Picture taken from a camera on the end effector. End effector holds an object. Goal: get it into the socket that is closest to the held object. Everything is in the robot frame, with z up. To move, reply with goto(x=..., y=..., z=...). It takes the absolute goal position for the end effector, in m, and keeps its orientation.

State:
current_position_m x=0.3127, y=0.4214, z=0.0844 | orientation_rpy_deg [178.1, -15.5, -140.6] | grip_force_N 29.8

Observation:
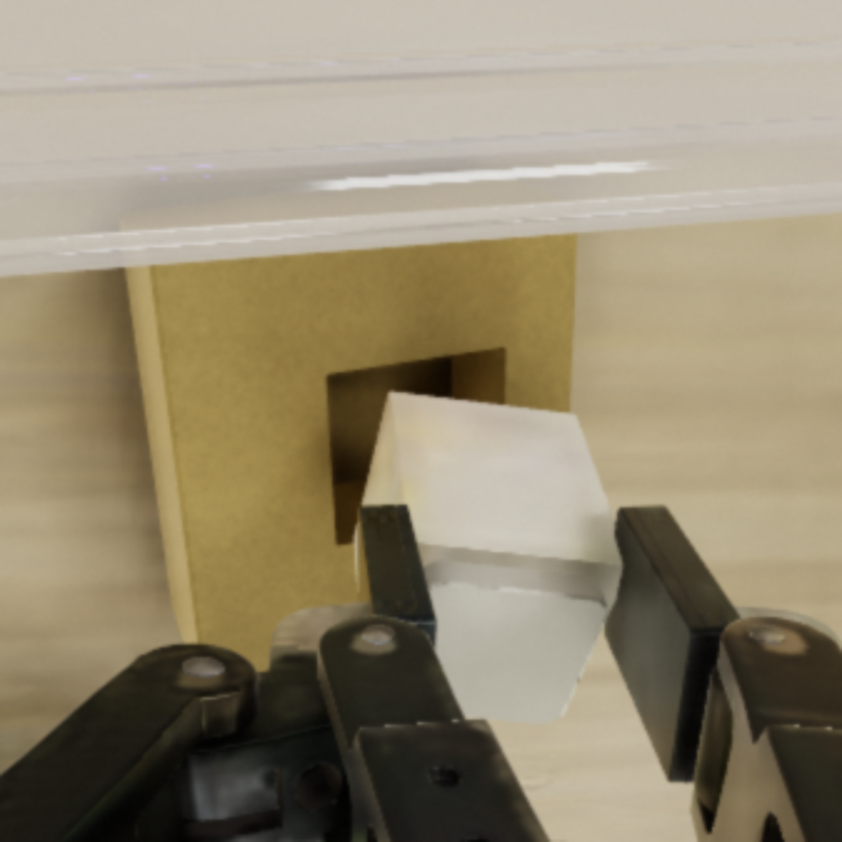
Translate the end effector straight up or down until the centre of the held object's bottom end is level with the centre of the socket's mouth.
goto(x=0.3127, y=0.4214, z=0.0747)
